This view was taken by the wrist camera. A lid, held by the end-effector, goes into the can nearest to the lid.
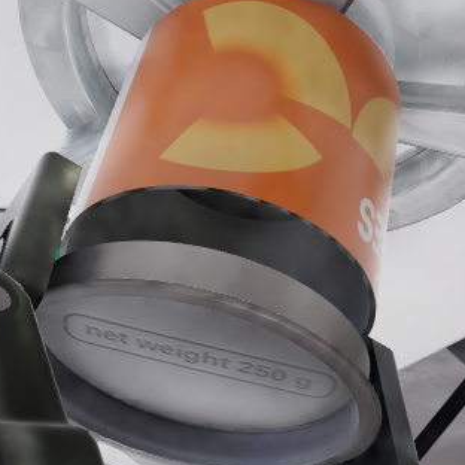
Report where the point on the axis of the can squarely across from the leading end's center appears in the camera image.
(190, 383)
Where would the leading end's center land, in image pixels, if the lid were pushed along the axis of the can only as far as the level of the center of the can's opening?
(218, 257)
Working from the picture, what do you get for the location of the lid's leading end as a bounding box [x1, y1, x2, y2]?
[28, 241, 369, 428]
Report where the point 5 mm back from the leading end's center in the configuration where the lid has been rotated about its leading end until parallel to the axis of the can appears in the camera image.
(187, 374)
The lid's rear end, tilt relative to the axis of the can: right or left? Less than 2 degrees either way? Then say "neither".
neither
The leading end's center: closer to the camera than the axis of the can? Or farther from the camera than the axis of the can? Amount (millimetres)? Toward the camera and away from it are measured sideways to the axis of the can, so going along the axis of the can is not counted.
12.7 mm closer
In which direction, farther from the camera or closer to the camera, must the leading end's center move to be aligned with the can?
Farther
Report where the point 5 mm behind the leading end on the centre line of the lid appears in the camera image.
(188, 374)
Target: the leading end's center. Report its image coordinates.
(194, 350)
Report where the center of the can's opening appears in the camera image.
(213, 295)
